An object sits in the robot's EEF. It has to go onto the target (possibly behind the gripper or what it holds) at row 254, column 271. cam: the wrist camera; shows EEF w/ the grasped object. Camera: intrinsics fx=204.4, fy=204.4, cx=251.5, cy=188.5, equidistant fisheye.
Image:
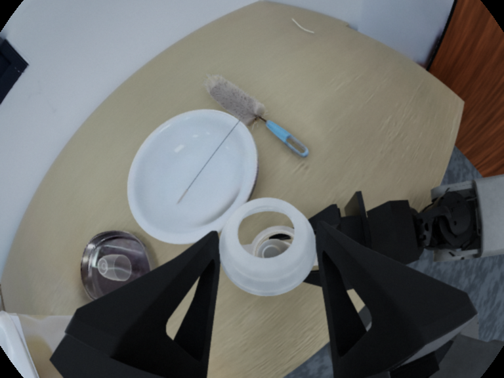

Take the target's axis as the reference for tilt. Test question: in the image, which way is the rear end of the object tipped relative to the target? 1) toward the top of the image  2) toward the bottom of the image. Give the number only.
1
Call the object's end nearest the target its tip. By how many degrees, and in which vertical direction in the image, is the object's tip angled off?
15.8° down
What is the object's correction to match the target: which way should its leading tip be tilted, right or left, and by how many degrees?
Right, 3.8 degrees
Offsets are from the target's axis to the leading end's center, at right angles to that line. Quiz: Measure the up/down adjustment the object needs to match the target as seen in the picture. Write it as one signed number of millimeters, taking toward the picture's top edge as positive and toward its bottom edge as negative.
-2.4 mm
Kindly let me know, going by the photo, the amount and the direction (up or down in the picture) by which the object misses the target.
Up, 2.4 mm
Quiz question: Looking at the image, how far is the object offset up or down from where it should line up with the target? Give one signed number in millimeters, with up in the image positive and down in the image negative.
+2.4 mm
